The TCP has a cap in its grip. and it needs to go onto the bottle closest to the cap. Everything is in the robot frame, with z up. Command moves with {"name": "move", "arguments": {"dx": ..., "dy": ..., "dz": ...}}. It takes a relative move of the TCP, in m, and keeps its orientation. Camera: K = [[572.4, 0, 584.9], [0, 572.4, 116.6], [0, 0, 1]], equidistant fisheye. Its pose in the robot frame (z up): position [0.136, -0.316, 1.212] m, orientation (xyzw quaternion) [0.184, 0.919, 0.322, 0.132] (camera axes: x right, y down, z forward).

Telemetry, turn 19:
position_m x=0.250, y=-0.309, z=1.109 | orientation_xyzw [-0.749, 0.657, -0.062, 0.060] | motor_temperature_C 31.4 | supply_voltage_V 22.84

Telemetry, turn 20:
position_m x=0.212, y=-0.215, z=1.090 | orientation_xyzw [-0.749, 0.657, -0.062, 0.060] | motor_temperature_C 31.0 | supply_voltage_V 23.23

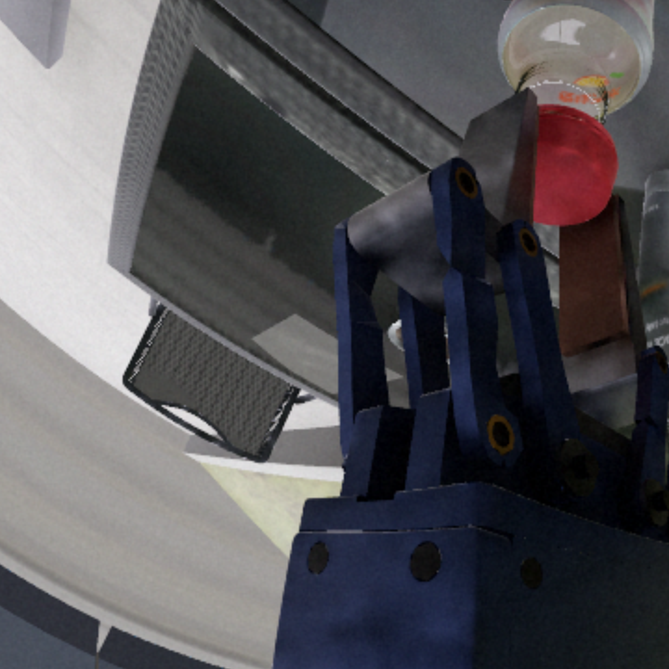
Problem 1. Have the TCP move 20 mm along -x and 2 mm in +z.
{"name": "move", "arguments": {"dx": -0.020, "dy": 0.000, "dz": 0.002}}

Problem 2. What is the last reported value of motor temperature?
31.0 C

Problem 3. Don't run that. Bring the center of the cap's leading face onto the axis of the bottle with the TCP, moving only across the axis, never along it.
{"name": "move", "arguments": {"dx": 0.000, "dy": -0.003, "dz": 0.000}}

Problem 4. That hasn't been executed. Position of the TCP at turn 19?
x=0.250, y=-0.309, z=1.109
